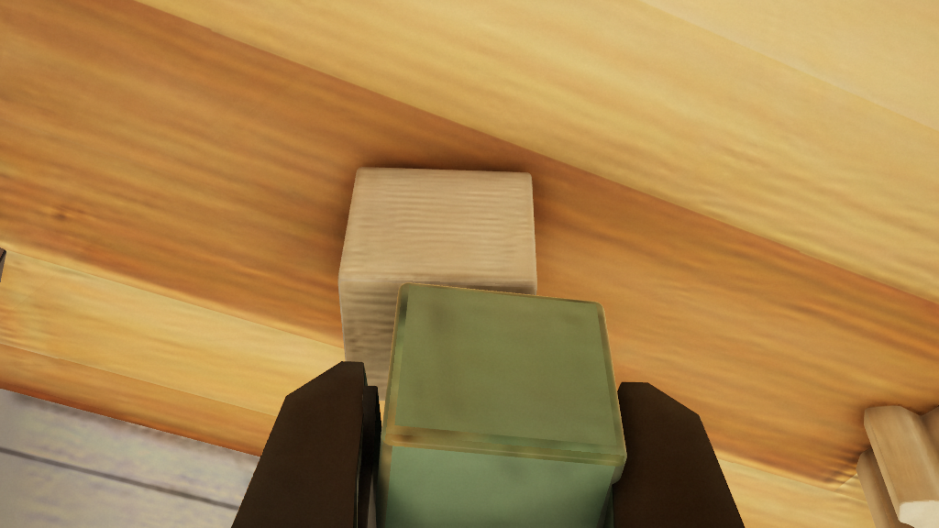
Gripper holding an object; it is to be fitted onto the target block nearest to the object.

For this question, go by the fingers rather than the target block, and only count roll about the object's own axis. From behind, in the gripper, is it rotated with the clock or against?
with
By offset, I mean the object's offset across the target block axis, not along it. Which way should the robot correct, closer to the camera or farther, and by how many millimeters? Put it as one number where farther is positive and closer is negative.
+6.5 mm
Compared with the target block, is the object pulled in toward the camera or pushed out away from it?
Pulled in
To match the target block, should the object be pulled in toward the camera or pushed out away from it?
Pushed out
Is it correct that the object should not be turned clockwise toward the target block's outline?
Yes
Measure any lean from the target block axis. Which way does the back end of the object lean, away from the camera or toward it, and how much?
Toward the camera, 6 degrees.
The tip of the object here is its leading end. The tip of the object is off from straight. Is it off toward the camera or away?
away
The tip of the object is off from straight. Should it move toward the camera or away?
toward
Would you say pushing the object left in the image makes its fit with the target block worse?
No
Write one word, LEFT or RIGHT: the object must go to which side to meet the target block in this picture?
LEFT
